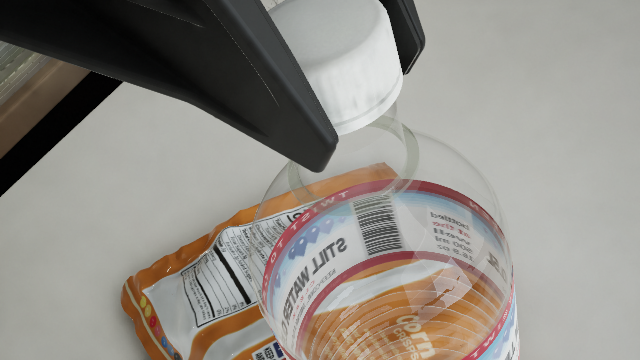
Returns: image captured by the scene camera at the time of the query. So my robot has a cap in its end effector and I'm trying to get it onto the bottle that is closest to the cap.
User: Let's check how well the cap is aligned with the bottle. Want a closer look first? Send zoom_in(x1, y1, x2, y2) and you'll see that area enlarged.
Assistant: zoom_in(180, 0, 510, 330)
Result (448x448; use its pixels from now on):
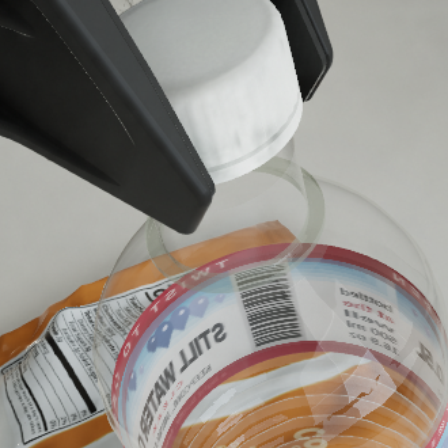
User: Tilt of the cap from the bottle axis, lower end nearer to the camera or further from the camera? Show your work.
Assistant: If it were straight, the cap would be seen about 51° from end-on
It's seen about 52° from end-on
Its upper end leans 52 - 51 = 1° further from the camera, so its lower end points nearer to the camera
=> nearer
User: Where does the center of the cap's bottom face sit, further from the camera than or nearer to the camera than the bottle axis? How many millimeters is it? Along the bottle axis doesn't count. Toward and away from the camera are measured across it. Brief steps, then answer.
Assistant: Lower end at (206, 120), bottle at (232, 215)
Gap along the axis ≈ 20.9 mm
Pushed straight on, it lands at (235, 217)
Its miss has a component of 2.2 px nearer to the camera
Scale that way ≈ 4.37 px/mm
Offset = 2.2 / 4.37 = 0.5 mm
=> nearer, 0.5 mm
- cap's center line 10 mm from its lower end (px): (189, 65)
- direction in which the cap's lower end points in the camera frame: [0.25, 0.68, 0.69]
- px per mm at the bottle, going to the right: 6.2
